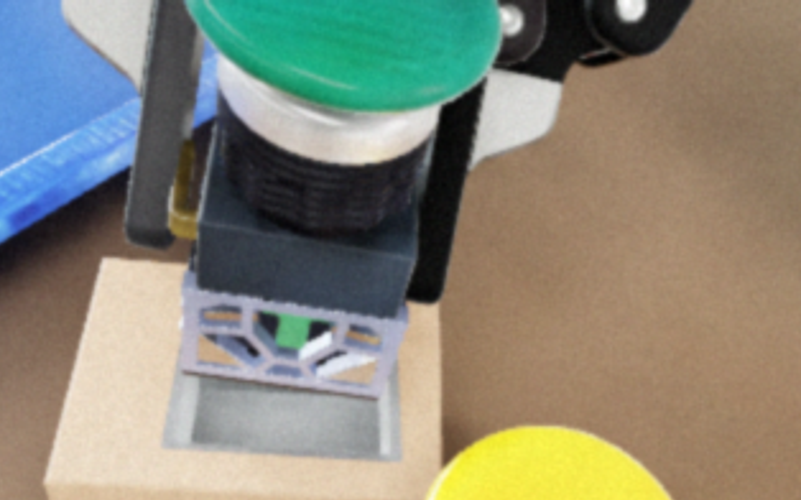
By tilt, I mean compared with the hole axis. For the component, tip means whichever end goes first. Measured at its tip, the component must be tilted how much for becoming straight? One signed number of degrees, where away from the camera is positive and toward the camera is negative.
-5.8°
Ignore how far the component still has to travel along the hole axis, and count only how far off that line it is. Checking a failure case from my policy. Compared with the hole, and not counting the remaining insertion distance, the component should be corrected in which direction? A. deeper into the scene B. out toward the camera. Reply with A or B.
B
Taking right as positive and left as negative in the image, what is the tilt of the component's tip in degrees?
-5.6°
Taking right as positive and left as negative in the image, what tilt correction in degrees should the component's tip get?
5.6°
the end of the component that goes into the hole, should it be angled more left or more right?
right
